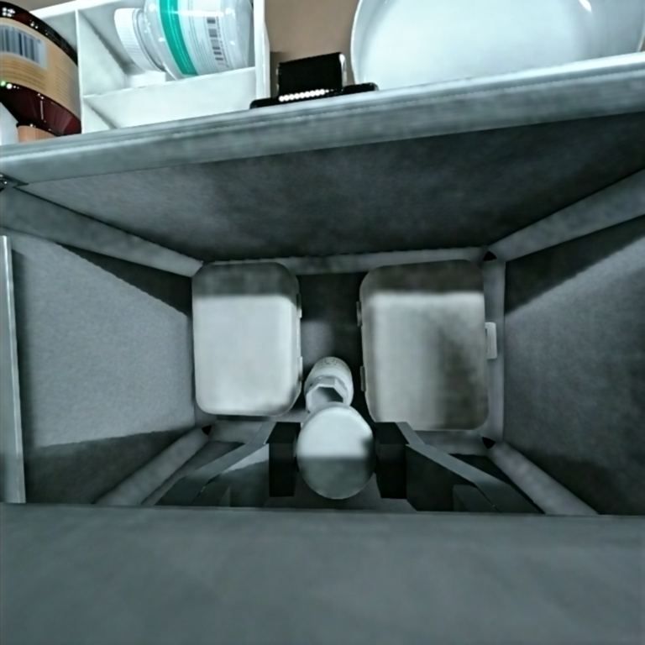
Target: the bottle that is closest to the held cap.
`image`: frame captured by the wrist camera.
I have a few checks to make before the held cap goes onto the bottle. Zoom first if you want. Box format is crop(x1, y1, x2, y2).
crop(270, 350, 400, 480)
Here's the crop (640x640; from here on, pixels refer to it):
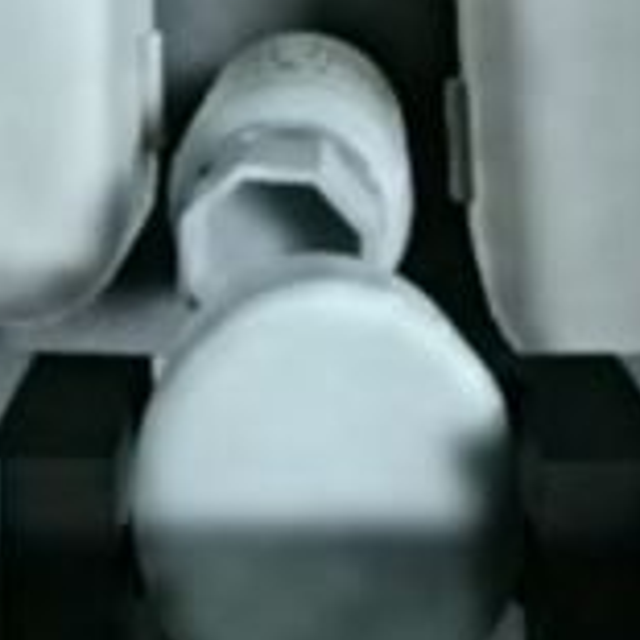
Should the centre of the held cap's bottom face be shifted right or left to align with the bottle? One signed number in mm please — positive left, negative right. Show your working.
Leading end at (318, 432), bottle at (275, 264)
Gap along the axis ≈ 25.9 mm
Pushed straight on, it lands at (329, 291)
Its miss has a component of 56.5 px right
Scale that way ≈ 8.7 px/mm
Offset = 56.5 / 8.7 = 6.5 mm
Answer: 6.5
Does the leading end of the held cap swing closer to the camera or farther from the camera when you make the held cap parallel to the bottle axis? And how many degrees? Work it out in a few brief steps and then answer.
If it were straight, the held cap would be seen about 33° from end-on
It's seen about 17° from end-on
Its rear end leans 33 - 17 = 16° closer to the camera, so its leading end points farther from the camera
Answer: 16 deg closer
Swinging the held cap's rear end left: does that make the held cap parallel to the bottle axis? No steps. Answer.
Yes
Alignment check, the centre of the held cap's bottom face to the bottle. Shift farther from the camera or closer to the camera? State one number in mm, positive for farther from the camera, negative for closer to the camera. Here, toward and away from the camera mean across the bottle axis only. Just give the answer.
-2.0
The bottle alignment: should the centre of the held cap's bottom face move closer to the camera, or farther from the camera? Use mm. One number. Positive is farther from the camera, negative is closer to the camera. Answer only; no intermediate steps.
-2.0
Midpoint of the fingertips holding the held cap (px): (322, 425)
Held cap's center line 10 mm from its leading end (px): (325, 476)
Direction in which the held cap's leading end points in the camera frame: [0.01, 0.24, 0.97]
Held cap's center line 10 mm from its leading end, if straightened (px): (313, 513)
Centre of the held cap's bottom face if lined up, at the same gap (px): (249, 396)
